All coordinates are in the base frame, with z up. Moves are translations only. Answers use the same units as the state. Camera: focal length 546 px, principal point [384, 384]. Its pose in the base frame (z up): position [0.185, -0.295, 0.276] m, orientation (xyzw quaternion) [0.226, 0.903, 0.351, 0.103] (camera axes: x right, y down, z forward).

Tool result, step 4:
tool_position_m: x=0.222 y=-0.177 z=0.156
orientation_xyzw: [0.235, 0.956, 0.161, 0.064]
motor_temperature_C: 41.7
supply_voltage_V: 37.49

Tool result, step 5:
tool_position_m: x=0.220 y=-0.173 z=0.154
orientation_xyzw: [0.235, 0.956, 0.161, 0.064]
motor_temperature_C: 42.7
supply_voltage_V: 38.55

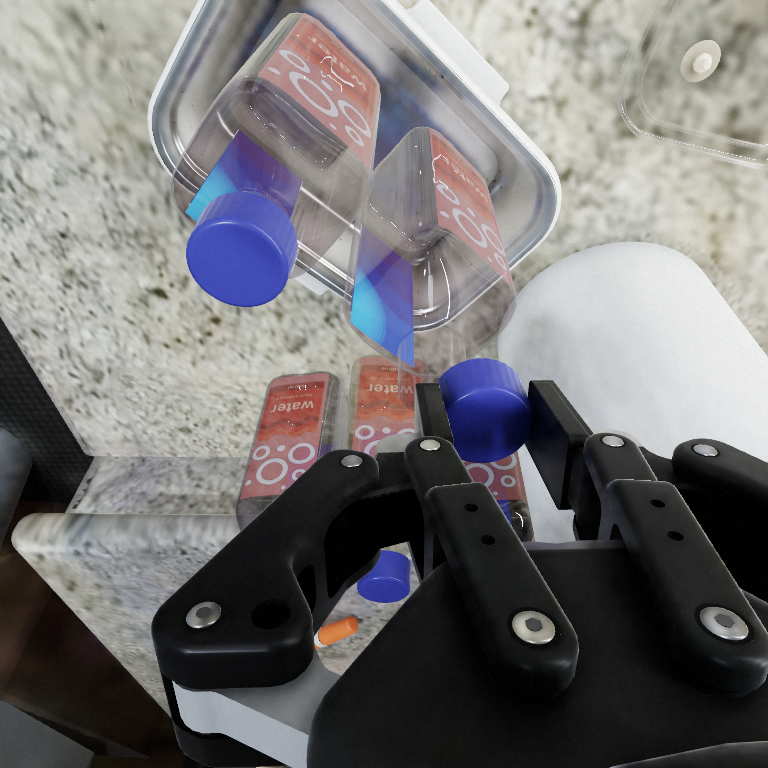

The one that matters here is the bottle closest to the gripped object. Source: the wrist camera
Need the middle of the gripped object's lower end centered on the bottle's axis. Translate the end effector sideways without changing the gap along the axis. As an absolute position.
x=0.235 y=-0.174 z=0.154

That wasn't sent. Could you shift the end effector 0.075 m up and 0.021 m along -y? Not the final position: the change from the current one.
x=0.000 y=-0.021 z=0.075

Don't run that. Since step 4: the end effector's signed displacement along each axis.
x=-0.002 y=0.004 z=-0.002
